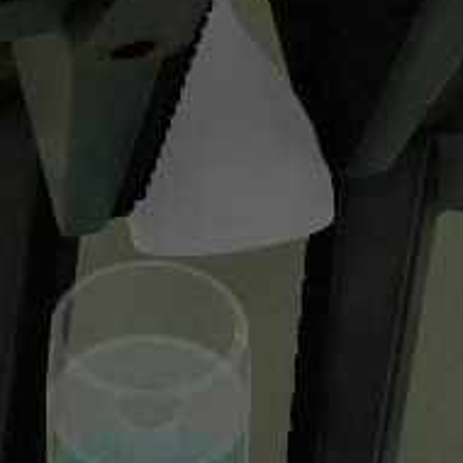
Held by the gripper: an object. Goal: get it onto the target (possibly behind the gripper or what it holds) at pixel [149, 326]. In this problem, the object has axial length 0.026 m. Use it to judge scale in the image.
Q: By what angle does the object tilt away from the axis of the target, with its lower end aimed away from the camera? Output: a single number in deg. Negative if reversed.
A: -33
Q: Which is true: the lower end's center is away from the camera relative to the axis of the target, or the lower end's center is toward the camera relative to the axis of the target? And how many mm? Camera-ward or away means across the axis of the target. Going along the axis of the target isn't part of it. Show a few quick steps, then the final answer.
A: Lower end at (234, 232), target at (149, 326)
Gap along the axis ≈ 9.5 mm
Pushed straight on, it lands at (233, 302)
Its miss has a component of 24.6 px away from the camera
Scale that way ≈ 7.26 px/mm
Offset = 24.6 / 7.26 = 3.4 mm
Answer: away, 3.4 mm
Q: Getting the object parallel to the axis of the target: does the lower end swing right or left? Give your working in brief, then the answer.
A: Lower end at (234, 232)
10 mm back along its center line: (220, 130)
If it were straight, that would be at (235, 156)
The difference has a component of 14.8 px left
At about 10.5 px/mm, that's 14.8 / 10.5 = 1.4 mm
Its tail end leans asin(1.4 / 10) = 8° that way, so its lower end points right
Answer: left
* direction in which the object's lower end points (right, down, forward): [0.14, 0.97, 0.21]
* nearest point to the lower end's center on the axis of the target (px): (148, 256)
